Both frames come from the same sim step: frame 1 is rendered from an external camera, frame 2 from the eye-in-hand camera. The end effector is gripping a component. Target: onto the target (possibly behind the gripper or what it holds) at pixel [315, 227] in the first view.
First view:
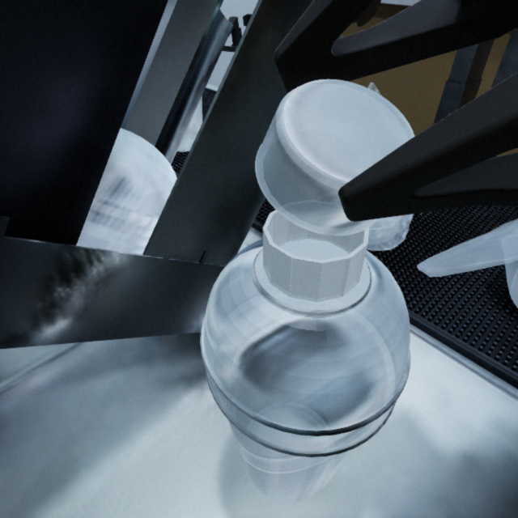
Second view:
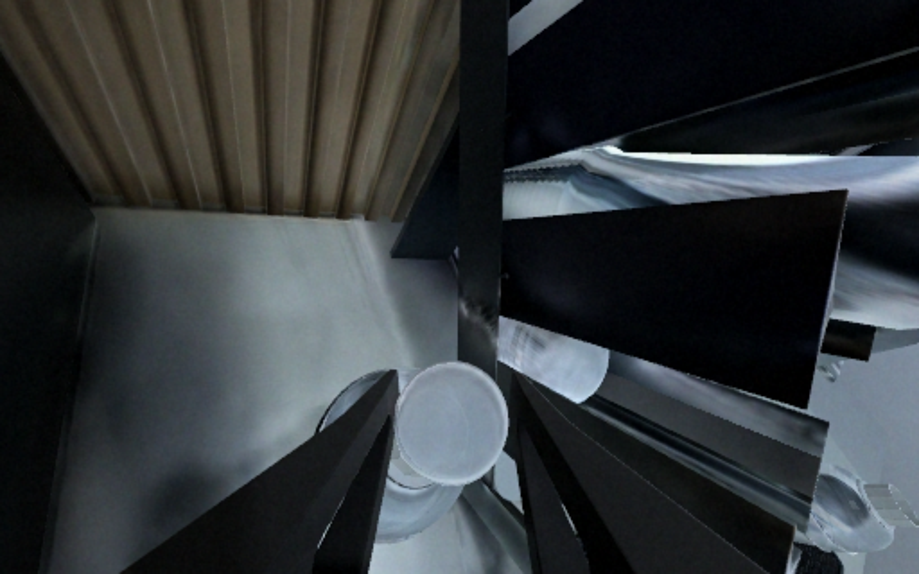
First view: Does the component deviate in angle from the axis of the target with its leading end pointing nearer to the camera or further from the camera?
Further
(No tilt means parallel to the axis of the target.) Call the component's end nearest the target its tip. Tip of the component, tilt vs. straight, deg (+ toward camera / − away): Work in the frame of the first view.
-20°
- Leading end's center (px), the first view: x=322, y=175
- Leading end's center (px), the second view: x=453, y=422
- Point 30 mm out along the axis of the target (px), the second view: x=465, y=417
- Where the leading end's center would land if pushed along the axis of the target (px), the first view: x=316, y=228
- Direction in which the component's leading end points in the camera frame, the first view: [-0.19, 0.45, 0.87]
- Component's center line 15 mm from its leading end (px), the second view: x=453, y=417
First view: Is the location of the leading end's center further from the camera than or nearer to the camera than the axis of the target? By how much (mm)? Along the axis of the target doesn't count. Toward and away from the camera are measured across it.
0 mm
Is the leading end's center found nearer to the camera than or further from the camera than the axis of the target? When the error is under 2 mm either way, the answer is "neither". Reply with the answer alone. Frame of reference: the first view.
neither
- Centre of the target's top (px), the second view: x=434, y=429
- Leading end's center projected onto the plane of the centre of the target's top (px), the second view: x=433, y=429
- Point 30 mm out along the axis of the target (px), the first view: x=324, y=144
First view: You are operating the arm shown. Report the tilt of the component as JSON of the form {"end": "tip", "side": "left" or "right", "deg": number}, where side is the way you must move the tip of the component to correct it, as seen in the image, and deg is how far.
{"end": "tip", "side": "right", "deg": 16}
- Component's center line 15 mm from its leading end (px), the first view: x=341, y=140
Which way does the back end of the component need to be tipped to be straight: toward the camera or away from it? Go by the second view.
The back end needs to be tipped away from the camera.
